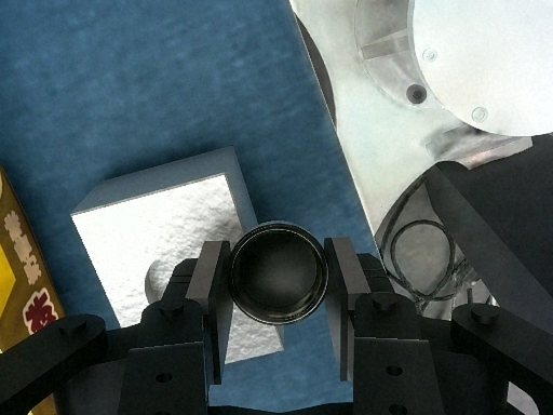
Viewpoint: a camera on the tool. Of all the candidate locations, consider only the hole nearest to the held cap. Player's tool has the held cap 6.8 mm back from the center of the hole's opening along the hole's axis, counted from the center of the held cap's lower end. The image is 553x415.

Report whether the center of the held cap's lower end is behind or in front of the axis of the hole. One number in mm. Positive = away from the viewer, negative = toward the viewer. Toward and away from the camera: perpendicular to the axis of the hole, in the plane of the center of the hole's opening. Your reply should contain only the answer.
-15.4
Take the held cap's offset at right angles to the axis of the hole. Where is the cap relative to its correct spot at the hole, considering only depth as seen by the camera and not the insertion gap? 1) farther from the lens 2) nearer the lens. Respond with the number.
2
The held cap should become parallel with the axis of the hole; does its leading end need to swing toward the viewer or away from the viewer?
Toward
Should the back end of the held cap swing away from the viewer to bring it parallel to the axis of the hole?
Yes
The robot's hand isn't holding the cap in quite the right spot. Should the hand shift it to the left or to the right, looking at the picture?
It should shift it to the left.
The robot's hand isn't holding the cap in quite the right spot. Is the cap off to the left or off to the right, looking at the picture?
It's off to the right.
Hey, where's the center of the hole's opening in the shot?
x=191, y=289
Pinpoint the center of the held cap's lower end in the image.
x=278, y=266
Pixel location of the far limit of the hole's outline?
x=186, y=328
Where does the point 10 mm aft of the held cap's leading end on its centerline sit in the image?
x=278, y=274
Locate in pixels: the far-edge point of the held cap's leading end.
x=270, y=312
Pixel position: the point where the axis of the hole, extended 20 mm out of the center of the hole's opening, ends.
x=180, y=326
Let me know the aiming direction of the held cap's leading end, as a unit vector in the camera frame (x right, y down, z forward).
[0.00, -0.09, 1.00]
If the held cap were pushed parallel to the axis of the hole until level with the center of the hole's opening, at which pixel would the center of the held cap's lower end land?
x=278, y=255
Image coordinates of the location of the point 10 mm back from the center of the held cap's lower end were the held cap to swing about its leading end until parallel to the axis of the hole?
x=278, y=283
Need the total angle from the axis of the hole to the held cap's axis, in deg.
16
